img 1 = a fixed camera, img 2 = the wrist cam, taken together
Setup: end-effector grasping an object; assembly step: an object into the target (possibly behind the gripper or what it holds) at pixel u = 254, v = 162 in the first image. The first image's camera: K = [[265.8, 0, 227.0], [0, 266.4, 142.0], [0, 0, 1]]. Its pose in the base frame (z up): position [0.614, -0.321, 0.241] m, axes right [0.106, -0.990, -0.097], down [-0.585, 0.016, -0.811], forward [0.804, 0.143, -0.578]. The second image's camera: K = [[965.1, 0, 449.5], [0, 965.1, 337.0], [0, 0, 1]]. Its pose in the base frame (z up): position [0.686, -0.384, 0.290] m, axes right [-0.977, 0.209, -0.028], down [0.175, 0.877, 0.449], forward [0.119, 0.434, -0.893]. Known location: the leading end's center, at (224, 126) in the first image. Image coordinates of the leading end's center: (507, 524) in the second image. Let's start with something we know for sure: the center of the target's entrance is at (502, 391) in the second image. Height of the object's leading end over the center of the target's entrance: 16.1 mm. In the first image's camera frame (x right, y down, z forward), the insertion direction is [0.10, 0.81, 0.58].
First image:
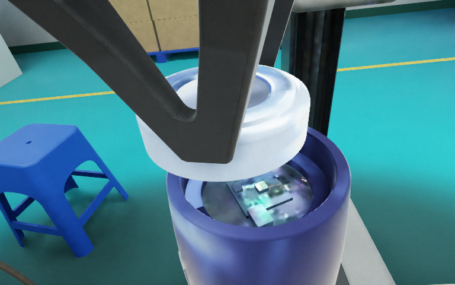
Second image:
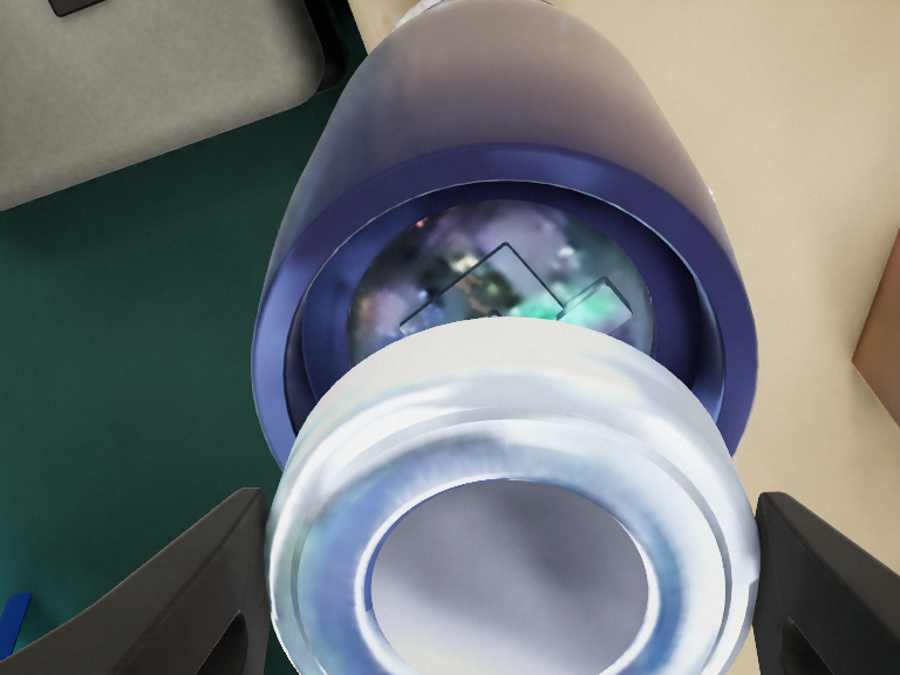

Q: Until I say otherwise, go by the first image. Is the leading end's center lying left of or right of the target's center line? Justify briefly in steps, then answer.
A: Leading end at (224, 126), target at (254, 162)
Gap along the axis ≈ 16.1 mm
Pushed straight in, it lands at (228, 159)
Its miss has a component of 25.4 px left
Scale that way ≈ 2.44 px/mm
Offset = 25.4 / 2.44 = 10.4 mm
Final answer: Left
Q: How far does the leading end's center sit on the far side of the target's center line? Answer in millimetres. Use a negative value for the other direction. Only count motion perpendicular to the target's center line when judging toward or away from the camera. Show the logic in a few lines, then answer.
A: The first image: leading end at (224, 126), target at (254, 162)
The second image: leading end at (507, 524), target at (502, 391)
Let g be the gap along the axis, d the offset away from the first image's camera, and s the offset to the right in the first image
s ≈ -10.4 mm
In the first image it looks 13.9 mm out along the axis: 0.77 g + 0.64 d + 0.04 s = 13.9
In the second image it looks -0.2 mm across the axis (right is positive): -0.96 d - 0.27 s = -0.2
Solving: g = 16.0 mm, d = 3.1 mm
Final answer: 3.1
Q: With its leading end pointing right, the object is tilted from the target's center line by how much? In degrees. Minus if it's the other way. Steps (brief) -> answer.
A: Leading end at (224, 126)
10 mm back along its center line: (222, 102)
If it were straight, that would be at (221, 102)
The difference has a component of 0.8 px right
At about 2.79 px/mm, that's 0.8 / 2.79 = 0.3 mm
Its back end leans asin(0.3 / 10) = 2° that way, so its leading end points left
Final answer: -2
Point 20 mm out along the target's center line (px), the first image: (252, 119)
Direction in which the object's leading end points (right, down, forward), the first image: [0.07, 0.82, 0.58]
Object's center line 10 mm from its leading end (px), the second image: (508, 572)
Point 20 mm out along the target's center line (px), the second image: (506, 472)
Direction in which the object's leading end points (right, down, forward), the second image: [0.04, -0.42, 0.90]
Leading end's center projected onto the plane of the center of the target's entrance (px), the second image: (504, 455)
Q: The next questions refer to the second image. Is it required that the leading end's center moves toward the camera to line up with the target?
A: Yes
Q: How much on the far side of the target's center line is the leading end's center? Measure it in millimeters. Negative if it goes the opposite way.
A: 10.8
